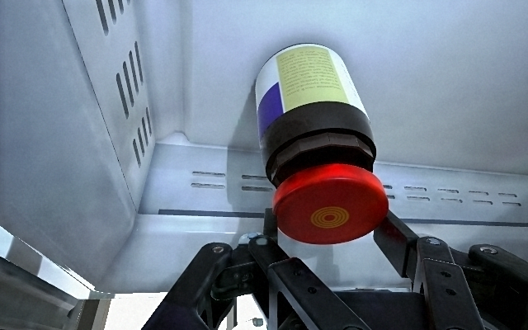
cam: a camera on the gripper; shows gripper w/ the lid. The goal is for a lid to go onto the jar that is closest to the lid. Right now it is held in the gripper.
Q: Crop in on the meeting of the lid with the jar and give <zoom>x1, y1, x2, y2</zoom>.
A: <zoom>210, 60, 430, 280</zoom>
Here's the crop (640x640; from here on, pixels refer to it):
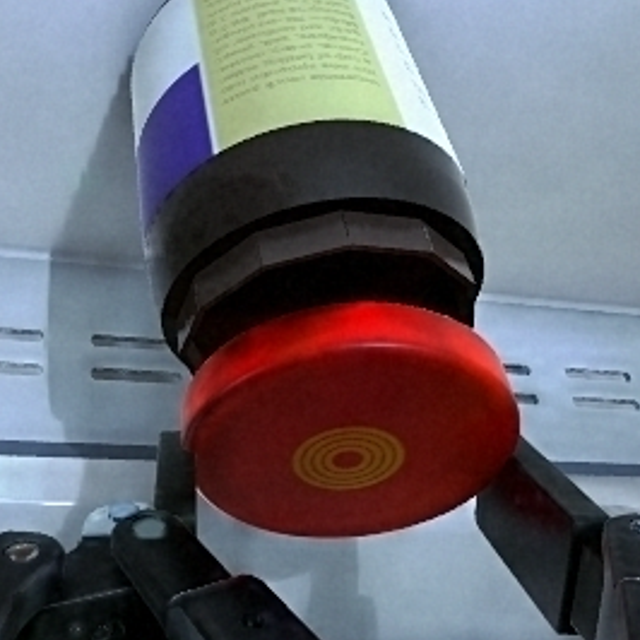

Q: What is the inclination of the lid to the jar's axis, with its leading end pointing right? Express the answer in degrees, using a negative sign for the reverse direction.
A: 2

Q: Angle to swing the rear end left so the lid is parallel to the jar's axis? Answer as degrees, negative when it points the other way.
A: -2

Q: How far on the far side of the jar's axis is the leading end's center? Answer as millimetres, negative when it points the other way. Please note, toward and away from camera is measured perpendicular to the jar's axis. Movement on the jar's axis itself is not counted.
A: 13.7

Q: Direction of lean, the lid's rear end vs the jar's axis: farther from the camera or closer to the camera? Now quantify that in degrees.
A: 10° closer

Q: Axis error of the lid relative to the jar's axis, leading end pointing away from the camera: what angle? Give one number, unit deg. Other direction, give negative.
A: 10

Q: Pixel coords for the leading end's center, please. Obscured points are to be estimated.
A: x=339, y=413

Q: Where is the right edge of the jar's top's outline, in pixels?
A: x=479, y=309

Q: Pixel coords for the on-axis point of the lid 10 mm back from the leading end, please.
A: x=346, y=455

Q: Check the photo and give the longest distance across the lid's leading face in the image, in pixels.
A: 326

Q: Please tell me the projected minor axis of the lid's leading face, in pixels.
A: 195

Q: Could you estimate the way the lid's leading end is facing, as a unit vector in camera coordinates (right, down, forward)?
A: [0.02, -0.70, 0.72]

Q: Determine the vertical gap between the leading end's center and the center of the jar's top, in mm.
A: 8.8

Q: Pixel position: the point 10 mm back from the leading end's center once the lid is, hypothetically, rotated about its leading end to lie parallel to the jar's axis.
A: x=349, y=459

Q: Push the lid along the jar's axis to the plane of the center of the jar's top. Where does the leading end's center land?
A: x=330, y=376
